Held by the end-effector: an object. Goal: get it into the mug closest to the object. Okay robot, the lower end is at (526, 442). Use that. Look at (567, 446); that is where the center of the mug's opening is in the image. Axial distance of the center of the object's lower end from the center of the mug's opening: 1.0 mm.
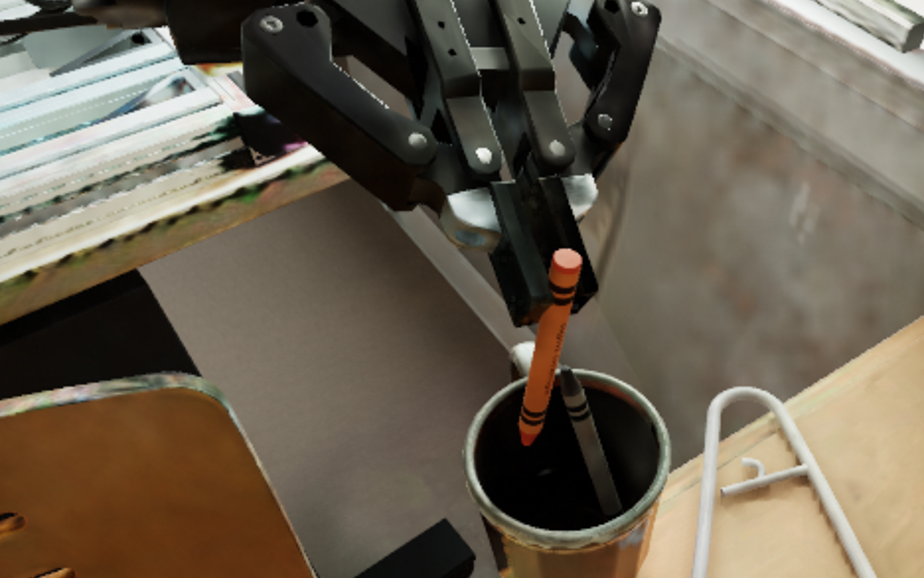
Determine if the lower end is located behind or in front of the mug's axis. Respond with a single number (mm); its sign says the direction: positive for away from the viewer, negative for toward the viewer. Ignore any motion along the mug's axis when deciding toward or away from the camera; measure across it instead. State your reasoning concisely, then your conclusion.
Lower end at (526, 442), mug at (567, 446)
Gap along the axis ≈ 1.0 mm
Pushed straight in, it lands at (526, 444)
Its miss has a component of 5.2 px away from the viewer
Scale that way ≈ 2.3 px/mm
Offset = 5.2 / 2.3 = 2.3 mm
=> 2.3
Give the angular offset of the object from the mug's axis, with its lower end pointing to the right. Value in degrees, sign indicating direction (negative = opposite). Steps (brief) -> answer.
Lower end at (526, 442)
50 mm back along its center line: (546, 352)
If it were straight, that would be at (517, 348)
The difference has a component of 29.3 px to the right
At about 3.28 px/mm, that's 29.3 / 3.28 = 8.9 mm
Its top leans asin(8.9 / 50) = 10° that way, so its lower end points to the left
=> -10
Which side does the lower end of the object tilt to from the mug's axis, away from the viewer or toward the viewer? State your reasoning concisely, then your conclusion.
Lower end at (526, 442)
50 mm back along its center line: (546, 352)
If it were straight, that would be at (517, 348)
The difference has a component of 3.5 px toward the viewer
At about 2.43 px/mm, that's 3.5 / 2.43 = 1.4 mm
Its top leans asin(1.4 / 50) = 2° that way, so its lower end points away from the viewer
=> Away
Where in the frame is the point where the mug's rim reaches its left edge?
(470, 453)
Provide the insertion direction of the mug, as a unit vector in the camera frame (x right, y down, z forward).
[-0.04, 0.63, 0.77]
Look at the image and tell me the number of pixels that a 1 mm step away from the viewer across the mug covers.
2.3
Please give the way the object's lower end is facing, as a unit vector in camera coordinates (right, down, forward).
[-0.22, 0.61, 0.76]
